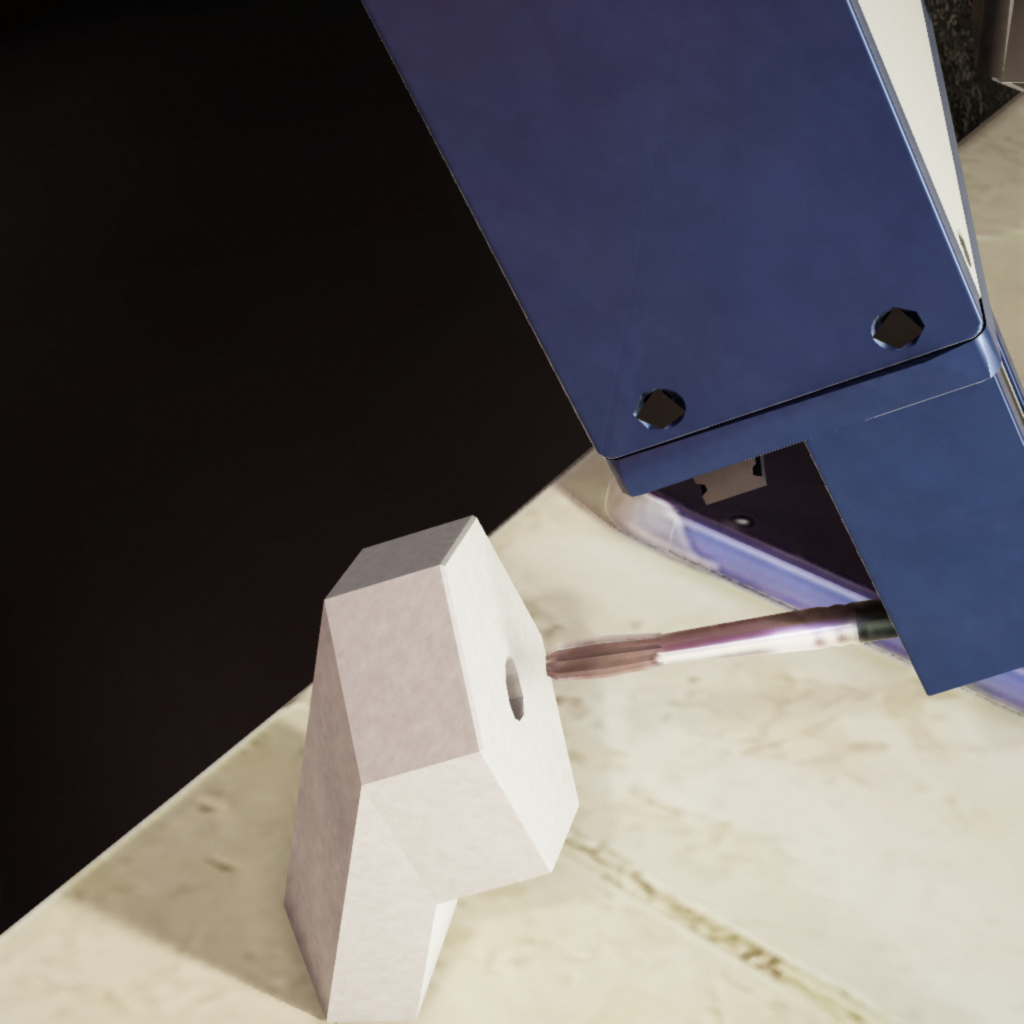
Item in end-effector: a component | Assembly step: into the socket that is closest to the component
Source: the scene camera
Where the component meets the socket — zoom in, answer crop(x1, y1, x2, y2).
crop(490, 500, 780, 790)
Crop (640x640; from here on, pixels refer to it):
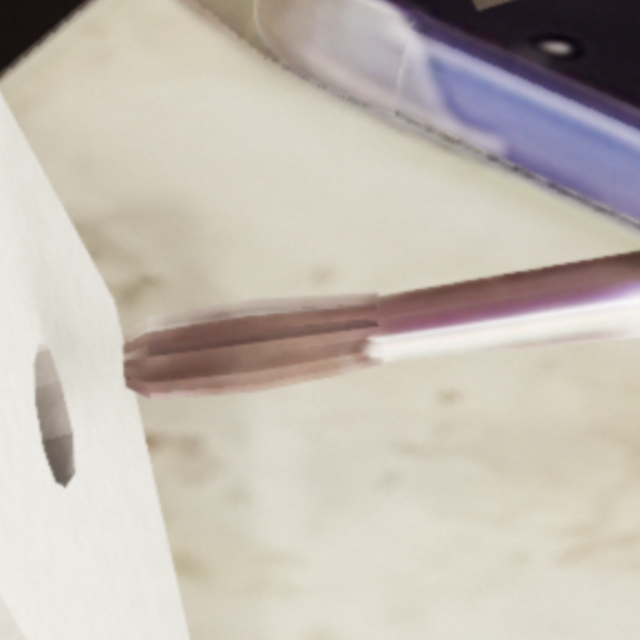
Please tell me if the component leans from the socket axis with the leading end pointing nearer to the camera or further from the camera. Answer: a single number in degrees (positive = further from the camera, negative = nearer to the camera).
-6
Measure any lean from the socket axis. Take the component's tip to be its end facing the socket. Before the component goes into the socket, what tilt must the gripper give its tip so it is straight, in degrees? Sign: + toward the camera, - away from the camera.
-6°
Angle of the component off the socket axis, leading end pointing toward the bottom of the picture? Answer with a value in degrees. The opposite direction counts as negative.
-8
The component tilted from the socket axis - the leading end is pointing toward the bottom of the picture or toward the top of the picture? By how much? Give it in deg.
Up, 8°
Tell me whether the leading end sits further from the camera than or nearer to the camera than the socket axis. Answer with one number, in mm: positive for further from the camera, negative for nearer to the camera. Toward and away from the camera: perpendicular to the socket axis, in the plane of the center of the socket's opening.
3
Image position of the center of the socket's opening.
(54, 418)
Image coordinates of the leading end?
(124, 362)
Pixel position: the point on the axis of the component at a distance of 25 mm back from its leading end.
(500, 309)
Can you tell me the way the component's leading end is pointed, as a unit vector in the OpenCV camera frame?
[-0.98, 0.14, 0.13]
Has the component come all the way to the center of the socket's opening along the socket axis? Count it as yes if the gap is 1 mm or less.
No
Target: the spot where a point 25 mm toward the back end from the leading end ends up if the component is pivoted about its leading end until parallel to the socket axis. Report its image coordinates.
(484, 257)
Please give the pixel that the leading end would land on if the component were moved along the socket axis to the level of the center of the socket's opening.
(56, 382)
